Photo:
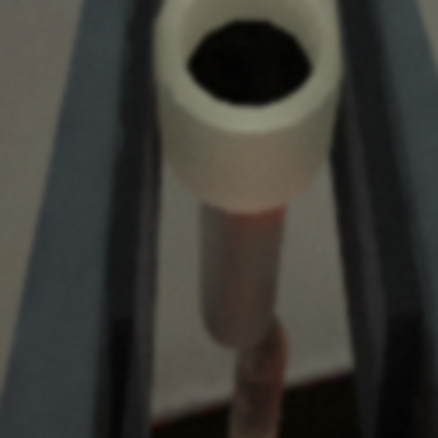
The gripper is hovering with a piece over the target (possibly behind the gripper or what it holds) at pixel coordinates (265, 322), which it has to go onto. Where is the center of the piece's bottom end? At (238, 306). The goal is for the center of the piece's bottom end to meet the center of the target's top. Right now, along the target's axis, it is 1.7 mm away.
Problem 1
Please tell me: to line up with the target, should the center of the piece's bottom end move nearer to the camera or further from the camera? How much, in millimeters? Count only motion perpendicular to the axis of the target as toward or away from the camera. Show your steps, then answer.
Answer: Lower end at (238, 306), target at (265, 322)
Gap along the axis ≈ 1.7 mm
Pushed straight on, it lands at (237, 309)
Its miss has a component of 9.7 px further from the camera
Scale that way ≈ 7.02 px/mm
Offset = 9.7 / 7.02 = 1.4 mm
So: Nearer, 1.4 mm
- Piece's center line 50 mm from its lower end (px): (244, 175)
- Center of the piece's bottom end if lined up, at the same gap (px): (266, 319)
